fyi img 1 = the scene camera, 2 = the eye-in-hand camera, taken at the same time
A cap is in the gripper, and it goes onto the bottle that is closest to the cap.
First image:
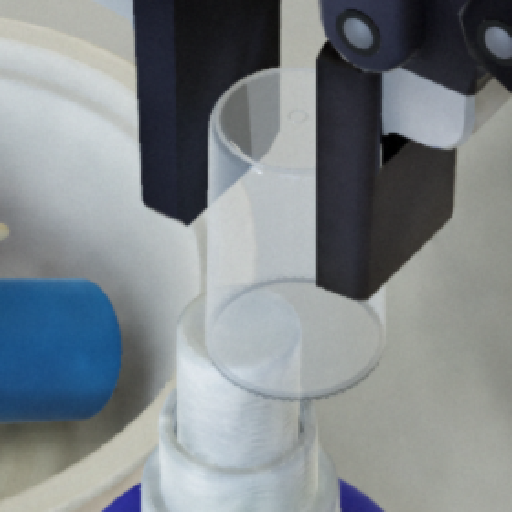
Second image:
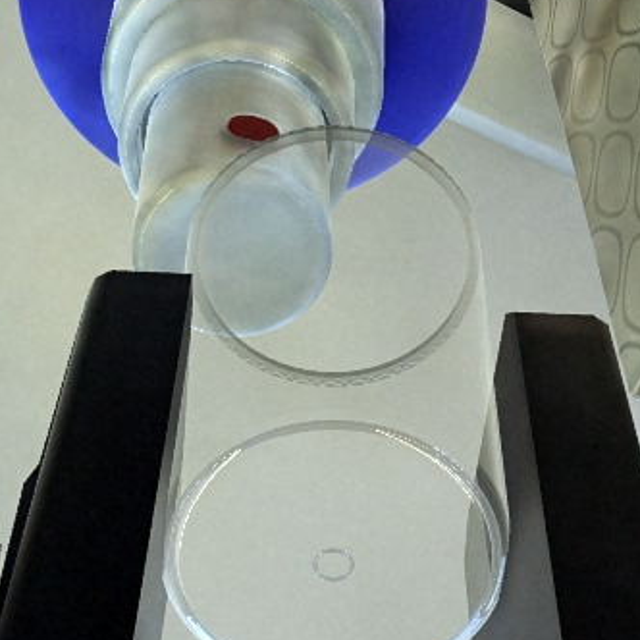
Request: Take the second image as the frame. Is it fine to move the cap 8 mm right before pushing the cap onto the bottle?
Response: Not yet. That move goes the wrong way. Move the cap 8 mm left. Then push it straight on.
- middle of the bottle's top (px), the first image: [238, 324]
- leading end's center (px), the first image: [295, 338]
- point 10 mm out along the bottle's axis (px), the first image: [237, 268]
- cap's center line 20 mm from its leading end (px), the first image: [296, 221]
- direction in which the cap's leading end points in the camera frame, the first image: [-0.05, 0.74, 0.67]
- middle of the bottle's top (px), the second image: [231, 258]
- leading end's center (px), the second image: [333, 258]
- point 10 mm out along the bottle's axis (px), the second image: [224, 327]
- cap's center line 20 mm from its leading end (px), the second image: [333, 402]
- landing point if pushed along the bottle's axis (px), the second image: [333, 252]
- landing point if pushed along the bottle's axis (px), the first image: [295, 343]
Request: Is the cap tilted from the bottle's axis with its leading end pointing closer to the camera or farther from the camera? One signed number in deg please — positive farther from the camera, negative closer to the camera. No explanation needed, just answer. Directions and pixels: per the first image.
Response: -1.5
